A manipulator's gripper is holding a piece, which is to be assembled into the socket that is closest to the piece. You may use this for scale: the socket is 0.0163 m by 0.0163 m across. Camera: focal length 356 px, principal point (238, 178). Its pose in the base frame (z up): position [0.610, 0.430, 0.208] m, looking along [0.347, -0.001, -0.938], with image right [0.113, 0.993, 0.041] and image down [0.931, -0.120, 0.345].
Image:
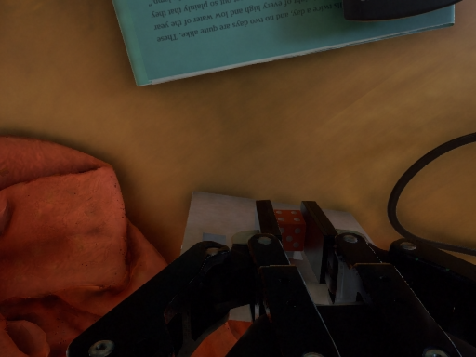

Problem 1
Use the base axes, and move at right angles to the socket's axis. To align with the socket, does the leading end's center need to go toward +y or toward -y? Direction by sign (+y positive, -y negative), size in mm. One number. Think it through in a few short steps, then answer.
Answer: Move to the right ≈ -0.1 mm, along [0.26, 0.92, 0.28]
Move away from the viewer ≈ 1.7 mm, along [0.08, 0.27, -0.96]
y: -0.1 × 0.92 + 1.7 × 0.27 = 0.4 mm
So: 0.4

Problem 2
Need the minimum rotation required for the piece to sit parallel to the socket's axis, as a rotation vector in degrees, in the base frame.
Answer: [0, 0, -7]

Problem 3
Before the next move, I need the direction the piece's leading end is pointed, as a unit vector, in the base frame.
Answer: [0.99, -0.15, -0.01]

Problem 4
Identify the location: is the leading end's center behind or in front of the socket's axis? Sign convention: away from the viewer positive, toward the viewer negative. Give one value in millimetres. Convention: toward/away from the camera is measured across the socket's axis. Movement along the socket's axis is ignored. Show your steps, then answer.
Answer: Leading end at (285, 243), socket at (283, 248)
Gap along the axis ≈ 4.0 mm
Pushed straight in, it lands at (283, 250)
Its miss has a component of 1.7 px toward the viewer
Scale that way ≈ 1.01 px/mm
Offset = 1.7 / 1.01 = 1.7 mm
So: -1.7

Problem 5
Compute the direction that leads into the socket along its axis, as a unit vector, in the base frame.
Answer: [0.96, -0.28, 0.00]

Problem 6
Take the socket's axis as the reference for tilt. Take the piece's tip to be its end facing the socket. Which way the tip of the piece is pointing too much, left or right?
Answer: It points too much to the right.

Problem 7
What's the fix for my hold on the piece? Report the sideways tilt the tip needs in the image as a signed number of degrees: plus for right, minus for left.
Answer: -7°
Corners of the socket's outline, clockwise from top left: (265, 238), (296, 242), (303, 260), (269, 256)
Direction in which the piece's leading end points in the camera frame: [-0.04, 0.94, 0.35]
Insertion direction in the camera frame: [-0.17, 0.93, 0.33]
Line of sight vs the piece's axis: 60°
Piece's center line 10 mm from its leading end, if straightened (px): (289, 225)
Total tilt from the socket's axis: 7°
